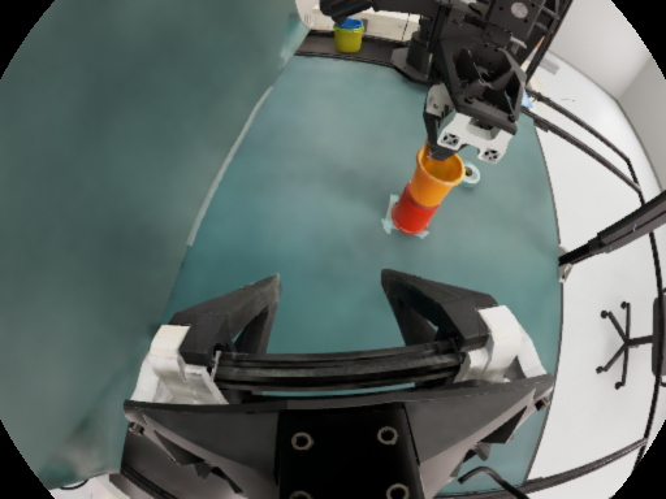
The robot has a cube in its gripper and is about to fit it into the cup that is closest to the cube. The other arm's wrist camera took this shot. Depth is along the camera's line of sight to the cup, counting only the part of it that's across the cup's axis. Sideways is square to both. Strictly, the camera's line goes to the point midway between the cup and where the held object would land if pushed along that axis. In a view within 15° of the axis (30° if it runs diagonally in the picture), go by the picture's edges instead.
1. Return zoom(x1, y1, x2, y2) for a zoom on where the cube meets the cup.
zoom(360, 100, 500, 240)
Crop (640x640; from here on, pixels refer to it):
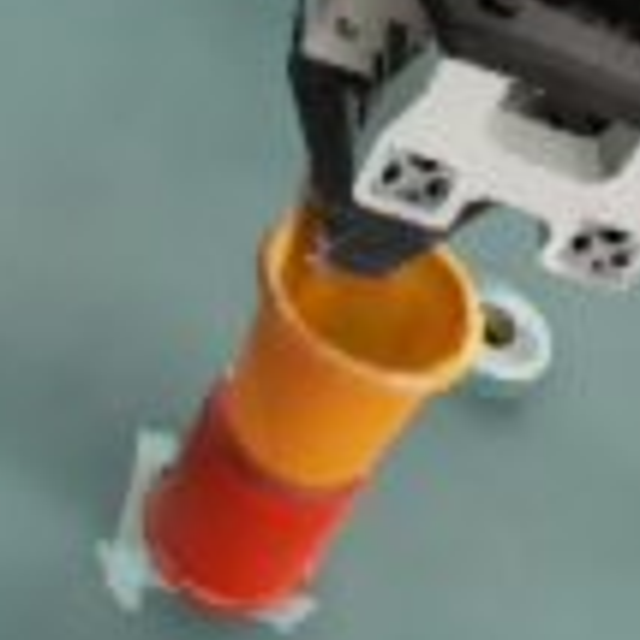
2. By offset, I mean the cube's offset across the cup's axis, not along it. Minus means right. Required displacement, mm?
-11.7 mm
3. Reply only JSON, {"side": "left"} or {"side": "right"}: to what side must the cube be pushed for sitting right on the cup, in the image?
{"side": "right"}
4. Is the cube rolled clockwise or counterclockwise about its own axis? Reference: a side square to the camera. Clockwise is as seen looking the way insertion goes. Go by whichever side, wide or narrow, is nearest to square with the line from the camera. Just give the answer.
Counterclockwise
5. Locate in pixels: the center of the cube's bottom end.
(341,246)
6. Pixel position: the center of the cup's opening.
(375,286)
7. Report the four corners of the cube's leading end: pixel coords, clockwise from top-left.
(296,199), (392,225), (387,297), (286,269)
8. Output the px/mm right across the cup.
4.1
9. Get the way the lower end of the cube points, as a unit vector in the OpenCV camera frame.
[0.08, 0.36, 0.93]
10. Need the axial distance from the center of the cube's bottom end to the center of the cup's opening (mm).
11.0 mm
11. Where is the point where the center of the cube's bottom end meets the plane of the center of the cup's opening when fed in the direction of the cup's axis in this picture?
(327,274)
